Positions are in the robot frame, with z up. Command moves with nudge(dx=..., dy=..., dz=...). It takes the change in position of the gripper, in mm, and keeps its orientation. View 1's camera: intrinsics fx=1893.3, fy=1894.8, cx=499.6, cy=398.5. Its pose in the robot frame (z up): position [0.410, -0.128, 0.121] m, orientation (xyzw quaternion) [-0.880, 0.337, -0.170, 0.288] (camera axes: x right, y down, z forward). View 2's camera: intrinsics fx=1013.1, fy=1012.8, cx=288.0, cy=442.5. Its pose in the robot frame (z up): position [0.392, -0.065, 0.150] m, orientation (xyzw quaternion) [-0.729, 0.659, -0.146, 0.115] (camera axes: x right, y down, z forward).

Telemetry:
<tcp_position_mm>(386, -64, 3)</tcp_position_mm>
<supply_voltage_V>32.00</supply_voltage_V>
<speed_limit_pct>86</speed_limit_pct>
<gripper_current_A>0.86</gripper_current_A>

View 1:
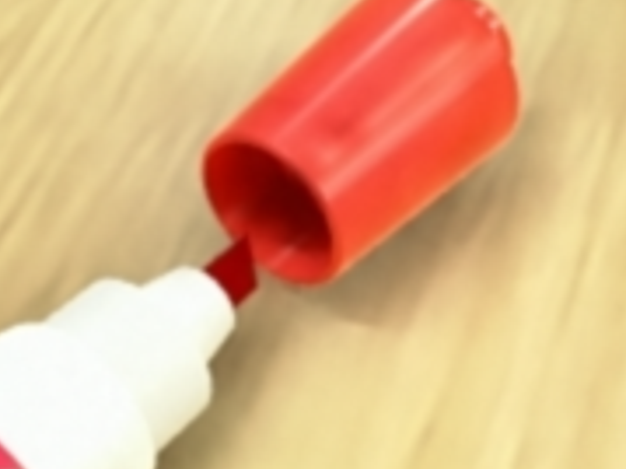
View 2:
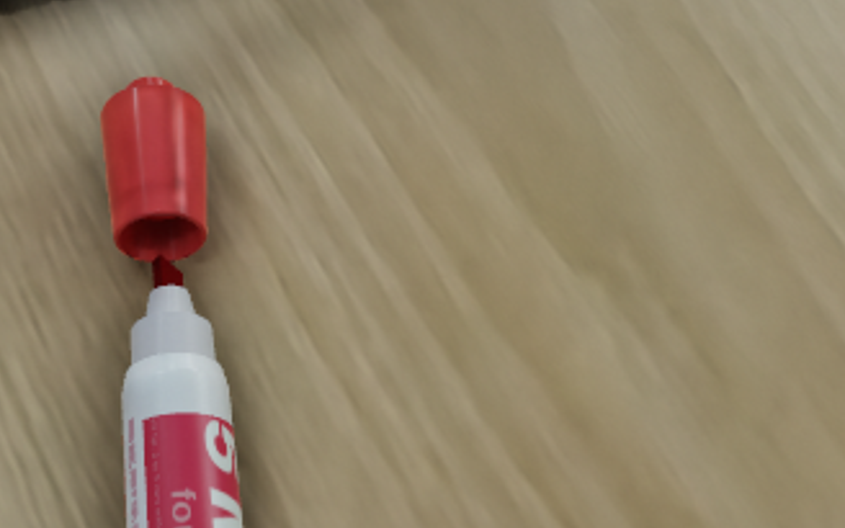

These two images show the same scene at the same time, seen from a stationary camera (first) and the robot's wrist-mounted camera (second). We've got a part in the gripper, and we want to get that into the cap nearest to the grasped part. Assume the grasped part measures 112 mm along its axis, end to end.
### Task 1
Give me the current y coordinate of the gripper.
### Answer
-64 mm
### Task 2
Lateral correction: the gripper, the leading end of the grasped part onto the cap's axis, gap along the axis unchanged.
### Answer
nudge(dx=0, dy=0, dz=2)
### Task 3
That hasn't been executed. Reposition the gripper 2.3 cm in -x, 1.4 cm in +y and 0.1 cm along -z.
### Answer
nudge(dx=-23, dy=14, dz=-1)
